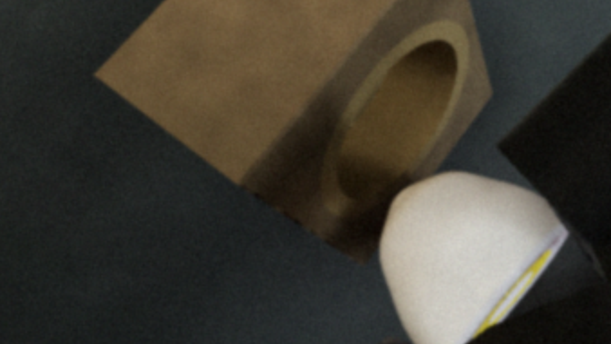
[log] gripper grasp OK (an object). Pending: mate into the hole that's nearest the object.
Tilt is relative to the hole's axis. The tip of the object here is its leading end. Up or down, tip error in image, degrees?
Up 7°
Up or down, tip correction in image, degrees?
Down 7°
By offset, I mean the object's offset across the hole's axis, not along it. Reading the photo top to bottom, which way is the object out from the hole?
Toward the bottom
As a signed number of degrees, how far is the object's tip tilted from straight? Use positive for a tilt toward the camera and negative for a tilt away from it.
+3°
